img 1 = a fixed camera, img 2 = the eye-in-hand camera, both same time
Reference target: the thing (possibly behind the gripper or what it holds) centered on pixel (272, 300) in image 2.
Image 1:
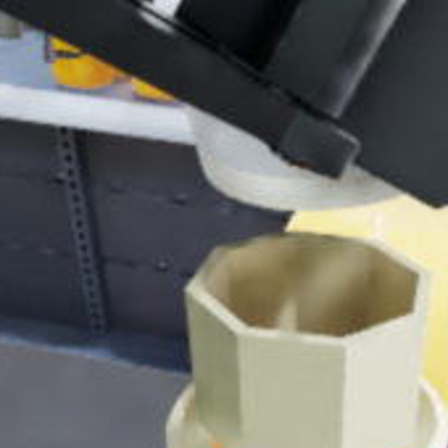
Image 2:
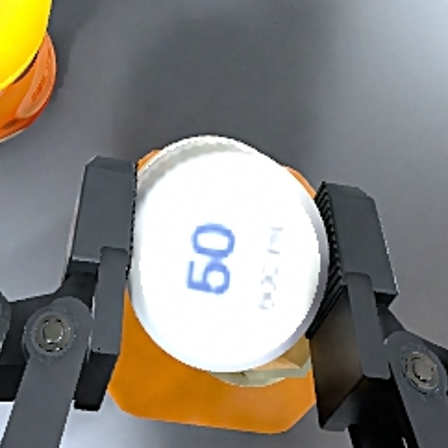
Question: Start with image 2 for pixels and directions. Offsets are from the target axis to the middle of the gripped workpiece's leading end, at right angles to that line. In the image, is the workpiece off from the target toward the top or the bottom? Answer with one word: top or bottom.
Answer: top
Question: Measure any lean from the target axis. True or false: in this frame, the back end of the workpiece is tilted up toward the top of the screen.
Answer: False
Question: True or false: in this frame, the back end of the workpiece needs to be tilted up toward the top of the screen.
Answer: True
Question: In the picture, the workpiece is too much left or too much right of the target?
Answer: Too much left
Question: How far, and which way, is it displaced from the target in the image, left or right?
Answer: 13.4 mm left
